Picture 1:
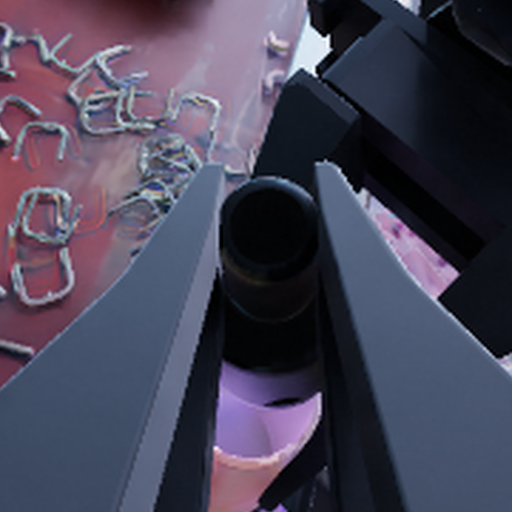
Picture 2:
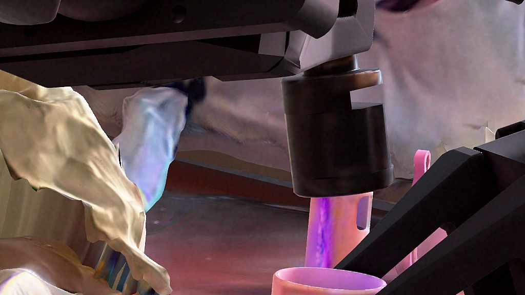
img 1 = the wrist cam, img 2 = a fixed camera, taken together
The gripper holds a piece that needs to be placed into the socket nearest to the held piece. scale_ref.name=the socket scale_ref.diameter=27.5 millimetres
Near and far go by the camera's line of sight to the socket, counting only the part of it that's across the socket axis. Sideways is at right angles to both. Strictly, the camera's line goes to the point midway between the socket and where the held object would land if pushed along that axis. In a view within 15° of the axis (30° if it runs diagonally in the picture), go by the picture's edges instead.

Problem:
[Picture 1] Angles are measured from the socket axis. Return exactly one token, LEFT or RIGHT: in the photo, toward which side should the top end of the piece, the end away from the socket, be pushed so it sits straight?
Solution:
RIGHT

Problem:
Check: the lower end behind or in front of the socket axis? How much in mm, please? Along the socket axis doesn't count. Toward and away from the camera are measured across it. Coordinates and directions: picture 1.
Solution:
2.1 mm behind

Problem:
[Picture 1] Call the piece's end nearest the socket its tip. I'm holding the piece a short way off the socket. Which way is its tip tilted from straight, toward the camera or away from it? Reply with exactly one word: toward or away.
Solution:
away

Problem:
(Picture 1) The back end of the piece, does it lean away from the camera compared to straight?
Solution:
No
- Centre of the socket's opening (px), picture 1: (251, 382)
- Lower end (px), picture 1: (272, 329)
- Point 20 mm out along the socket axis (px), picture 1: (265, 348)
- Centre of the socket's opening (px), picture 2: (330, 278)
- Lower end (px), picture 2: (344, 188)
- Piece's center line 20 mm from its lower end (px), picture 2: (335, 115)
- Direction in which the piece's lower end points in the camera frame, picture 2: [0.12, 0.99, 0.11]
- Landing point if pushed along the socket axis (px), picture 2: (336, 278)
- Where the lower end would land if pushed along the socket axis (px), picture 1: (254, 372)

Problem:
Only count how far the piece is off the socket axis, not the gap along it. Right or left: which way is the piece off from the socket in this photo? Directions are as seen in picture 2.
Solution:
It's off to the right.

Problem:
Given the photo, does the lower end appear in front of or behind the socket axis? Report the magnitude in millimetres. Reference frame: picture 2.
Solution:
1.4 mm behind

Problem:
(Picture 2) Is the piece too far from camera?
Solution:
Yes
